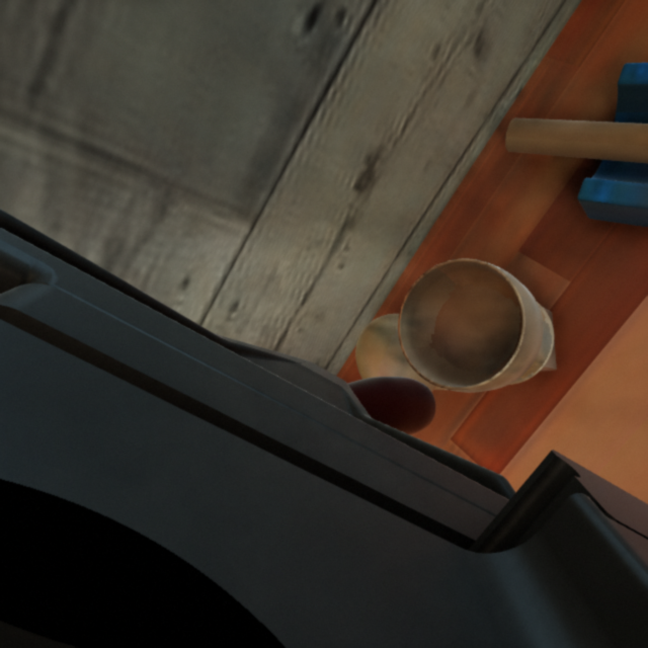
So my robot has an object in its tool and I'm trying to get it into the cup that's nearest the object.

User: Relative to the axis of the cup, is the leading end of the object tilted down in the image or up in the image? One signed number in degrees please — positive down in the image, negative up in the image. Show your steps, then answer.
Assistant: Leading end at (413, 406)
30 mm back along its center line: (365, 407)
If it were straight, that would be at (366, 407)
The difference has a component of 0.2 px up in the image
At about 3.48 px/mm, that's 0.2 / 3.48 = 0.1 mm
Its back end leans asin(0.1 / 30) = 0° that way
=> 0
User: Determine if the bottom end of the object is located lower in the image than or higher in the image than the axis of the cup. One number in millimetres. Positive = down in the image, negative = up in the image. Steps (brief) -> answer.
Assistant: Leading end at (413, 406), cup at (456, 323)
Gap along the axis ≈ 13.8 mm
Pushed straight in, it lands at (430, 405)
Its miss has a component of 84.4 px down in the image
Scale that way ≈ 2.8 px/mm
Offset = 84.4 / 2.8 = 30.1 mm
=> +30.1
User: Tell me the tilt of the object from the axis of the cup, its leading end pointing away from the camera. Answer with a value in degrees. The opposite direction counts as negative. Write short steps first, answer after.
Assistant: Leading end at (413, 406)
30 mm back along its center line: (365, 407)
If it were straight, that would be at (366, 407)
The difference has a component of 1.3 px farther from the camera
At about 2.98 px/mm, that's 1.3 / 2.98 = 0.4 mm
Its back end leans asin(0.4 / 30) = 1° that way, so its leading end points closer to the camera
=> -1
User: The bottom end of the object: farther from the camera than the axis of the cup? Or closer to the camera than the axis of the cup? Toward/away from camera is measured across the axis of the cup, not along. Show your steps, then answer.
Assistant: Leading end at (413, 406), cup at (456, 323)
Gap along the axis ≈ 13.8 mm
Pushed straight in, it lands at (430, 405)
Its miss has a component of 16.5 px farther from the camera
Scale that way ≈ 2.65 px/mm
Offset = 16.5 / 2.65 = 6.2 mm
=> Farther
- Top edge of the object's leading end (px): (416, 380)
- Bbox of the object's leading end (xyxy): [391, 380, 437, 432]
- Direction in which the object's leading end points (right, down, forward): [0.61, 0.12, 0.79]
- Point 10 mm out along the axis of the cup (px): (445, 320)
